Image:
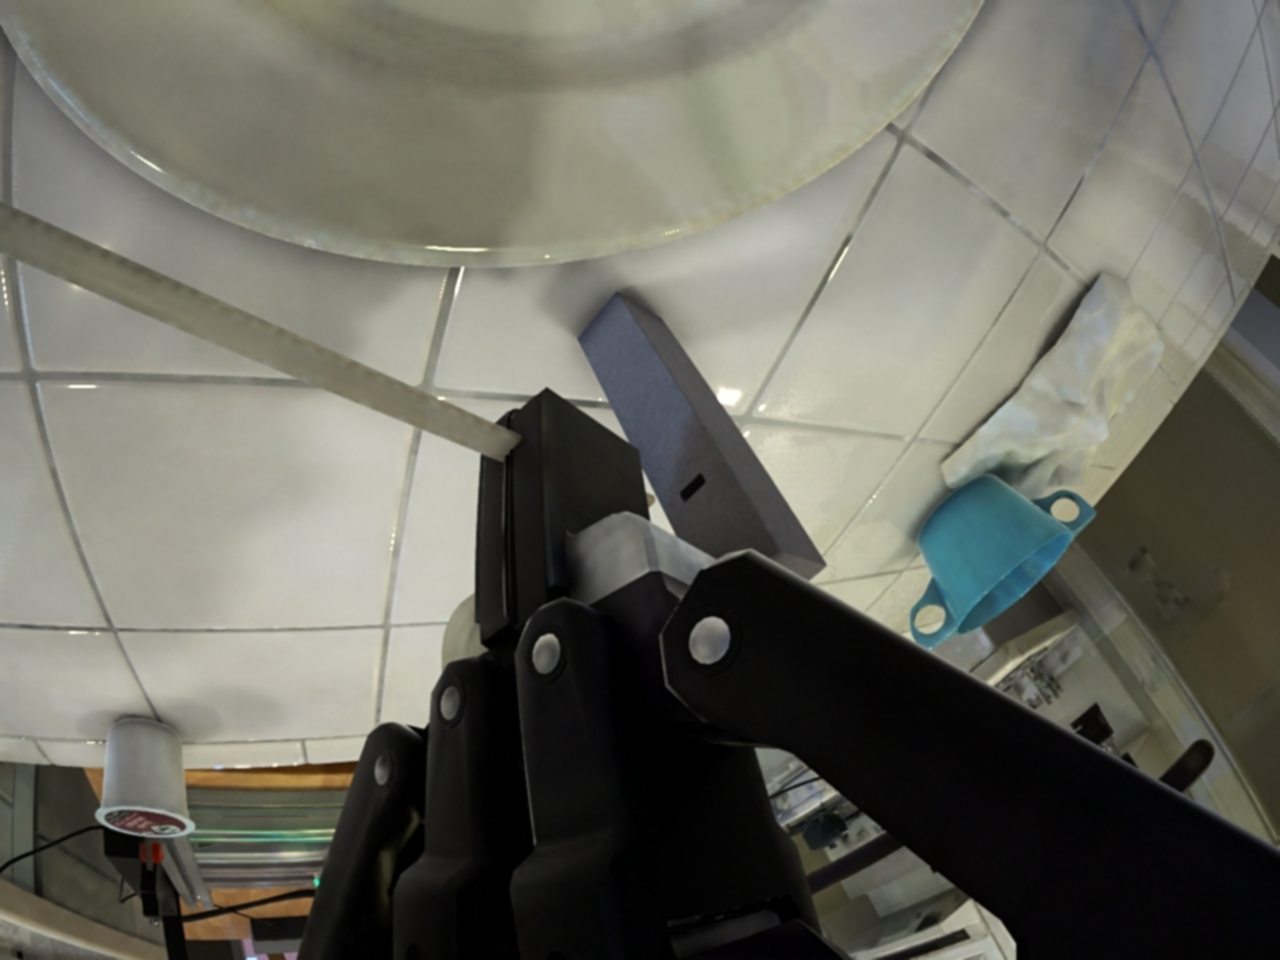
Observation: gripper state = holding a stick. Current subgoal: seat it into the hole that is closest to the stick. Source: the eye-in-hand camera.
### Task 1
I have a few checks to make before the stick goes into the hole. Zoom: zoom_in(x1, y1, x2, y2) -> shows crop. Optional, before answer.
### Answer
zoom_in(600, 440, 760, 600)
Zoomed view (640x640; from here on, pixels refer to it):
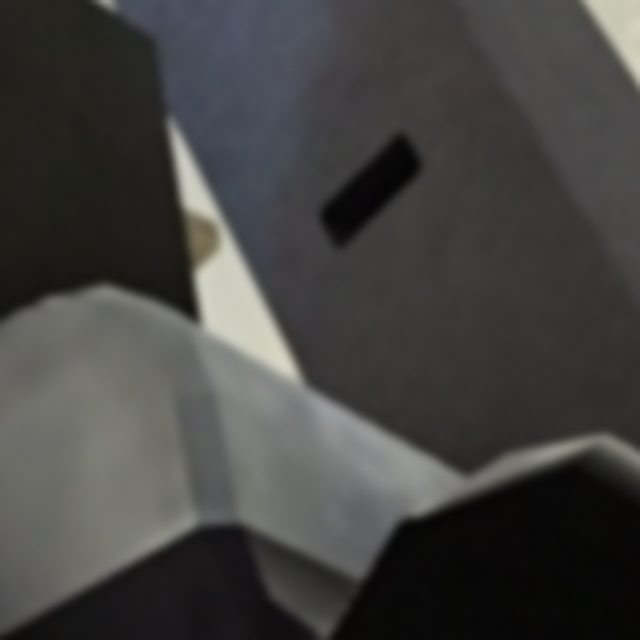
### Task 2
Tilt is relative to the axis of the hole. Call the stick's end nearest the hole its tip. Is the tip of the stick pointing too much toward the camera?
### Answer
No
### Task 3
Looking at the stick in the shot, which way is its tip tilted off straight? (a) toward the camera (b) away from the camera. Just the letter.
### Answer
b
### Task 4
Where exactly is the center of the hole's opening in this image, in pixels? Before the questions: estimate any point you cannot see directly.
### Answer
[369, 190]
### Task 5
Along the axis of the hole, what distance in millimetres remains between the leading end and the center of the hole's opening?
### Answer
13 mm
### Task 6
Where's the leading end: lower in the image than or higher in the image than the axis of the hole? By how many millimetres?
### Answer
6 mm lower
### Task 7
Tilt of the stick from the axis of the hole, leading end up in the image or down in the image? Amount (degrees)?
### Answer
3° down
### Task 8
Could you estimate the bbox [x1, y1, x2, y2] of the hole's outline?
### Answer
[315, 127, 425, 253]
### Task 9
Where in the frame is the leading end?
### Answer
[187, 264]
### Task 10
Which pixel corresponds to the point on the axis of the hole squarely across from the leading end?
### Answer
[197, 127]
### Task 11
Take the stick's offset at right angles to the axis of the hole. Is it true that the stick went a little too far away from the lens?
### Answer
No
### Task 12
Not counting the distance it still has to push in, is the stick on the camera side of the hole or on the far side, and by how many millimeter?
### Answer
On the camera side, 2 mm.
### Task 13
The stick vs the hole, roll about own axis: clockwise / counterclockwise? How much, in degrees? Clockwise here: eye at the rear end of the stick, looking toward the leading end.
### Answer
2° counterclockwise
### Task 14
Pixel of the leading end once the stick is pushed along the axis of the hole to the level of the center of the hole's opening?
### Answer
[362, 318]
